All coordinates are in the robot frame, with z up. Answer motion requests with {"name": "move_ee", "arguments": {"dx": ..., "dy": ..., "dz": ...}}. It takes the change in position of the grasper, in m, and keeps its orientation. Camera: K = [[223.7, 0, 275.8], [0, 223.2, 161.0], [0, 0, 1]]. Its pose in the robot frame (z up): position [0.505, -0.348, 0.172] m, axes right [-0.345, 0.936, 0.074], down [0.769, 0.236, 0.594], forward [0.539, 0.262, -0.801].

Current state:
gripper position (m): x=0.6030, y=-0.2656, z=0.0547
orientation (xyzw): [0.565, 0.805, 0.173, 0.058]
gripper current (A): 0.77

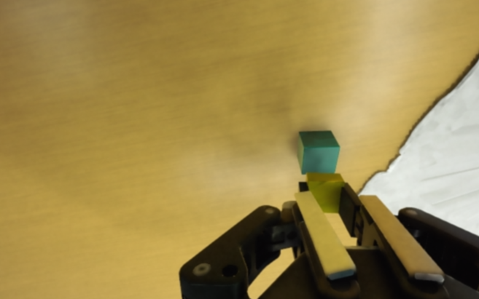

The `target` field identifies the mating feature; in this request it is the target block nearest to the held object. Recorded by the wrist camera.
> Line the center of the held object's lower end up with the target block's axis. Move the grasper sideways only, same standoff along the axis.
{"name": "move_ee", "arguments": {"dx": -0.0106, "dy": -0.0012, "dz": 0.0000}}

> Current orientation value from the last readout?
[0.565, 0.805, 0.173, 0.058]
